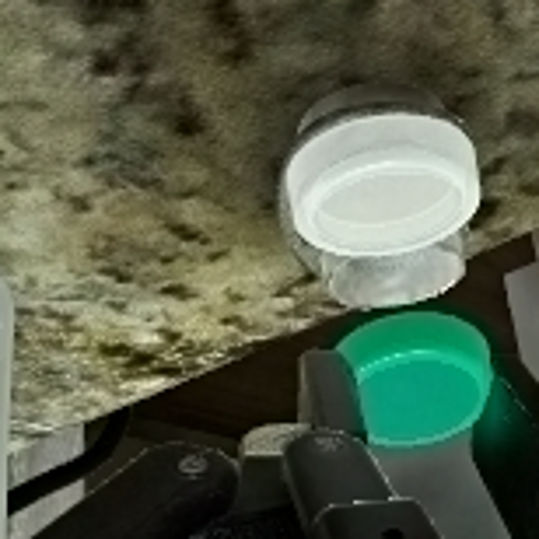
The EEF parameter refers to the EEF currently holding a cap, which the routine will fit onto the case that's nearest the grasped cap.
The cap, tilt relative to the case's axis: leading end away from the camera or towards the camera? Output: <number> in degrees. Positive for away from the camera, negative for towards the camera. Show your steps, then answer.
If it were straight, the cap would be seen about 70° from end-on
It's seen about 52° from end-on
Its back end leans 70 - 52 = 18° towards the camera, so its leading end points away from the camera
So: +18

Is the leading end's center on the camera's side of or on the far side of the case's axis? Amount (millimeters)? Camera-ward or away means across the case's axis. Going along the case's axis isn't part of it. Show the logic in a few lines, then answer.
Leading end at (408, 366), case at (394, 278)
Gap along the axis ≈ 16.7 mm
Pushed straight on, it lands at (396, 286)
Its miss has a component of 8.3 px away from the camera
Scale that way ≈ 2.17 px/mm
Offset = 8.3 / 2.17 = 3.8 mm
So: Far side, 3.8 mm

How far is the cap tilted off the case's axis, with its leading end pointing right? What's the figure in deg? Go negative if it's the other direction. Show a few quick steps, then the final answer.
Leading end at (408, 366)
10 mm back along its center line: (414, 409)
If it were straight, that would be at (416, 416)
The difference has a component of 0.1 px left
At about 5.43 px/mm, that's 0.1 / 5.43 = 0.0 mm
Its back end leans asin(0.0 / 10) = 0° that way
So: 0
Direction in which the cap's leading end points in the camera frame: [0.01, -0.72, 0.70]
